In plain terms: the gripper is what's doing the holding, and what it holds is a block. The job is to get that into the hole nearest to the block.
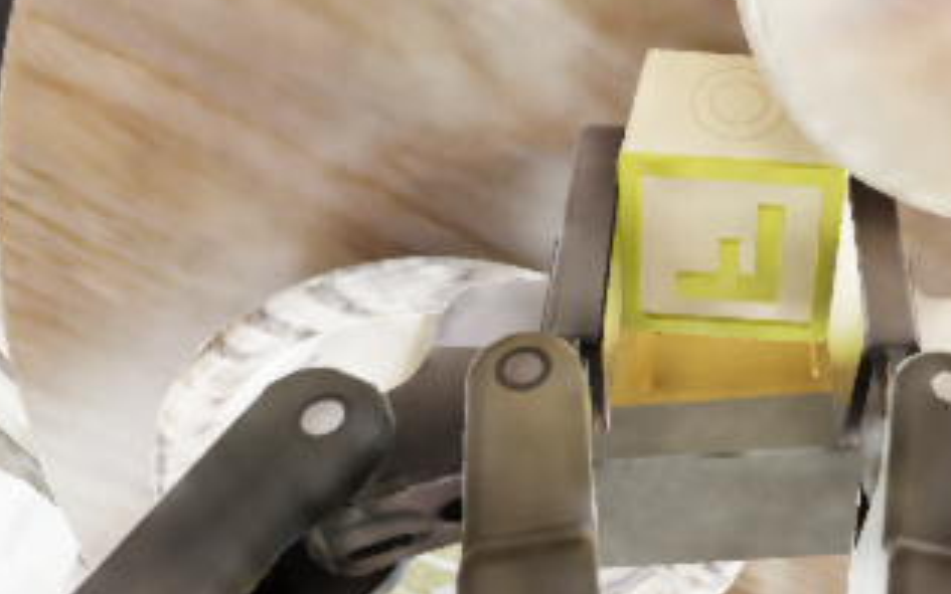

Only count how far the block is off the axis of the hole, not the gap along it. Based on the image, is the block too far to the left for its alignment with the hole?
No
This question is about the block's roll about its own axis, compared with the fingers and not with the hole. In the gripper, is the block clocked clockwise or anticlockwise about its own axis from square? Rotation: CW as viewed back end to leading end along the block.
Clockwise
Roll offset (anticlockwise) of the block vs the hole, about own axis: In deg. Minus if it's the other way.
-2
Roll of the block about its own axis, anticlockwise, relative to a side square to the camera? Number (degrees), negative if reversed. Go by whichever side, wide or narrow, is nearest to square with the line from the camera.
0
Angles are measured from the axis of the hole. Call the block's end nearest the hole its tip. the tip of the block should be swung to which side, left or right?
right
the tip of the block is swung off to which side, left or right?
left
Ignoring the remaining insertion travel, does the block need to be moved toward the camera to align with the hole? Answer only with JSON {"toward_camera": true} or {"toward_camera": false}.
{"toward_camera": false}
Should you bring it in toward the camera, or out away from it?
Out away from it
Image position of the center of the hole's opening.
(724, 316)
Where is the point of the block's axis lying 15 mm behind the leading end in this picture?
(735, 187)
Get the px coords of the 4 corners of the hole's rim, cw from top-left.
(646, 263), (805, 252), (817, 378), (629, 390)
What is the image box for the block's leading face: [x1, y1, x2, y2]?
[621, 203, 827, 345]
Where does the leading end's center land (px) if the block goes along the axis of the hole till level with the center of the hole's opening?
(740, 360)
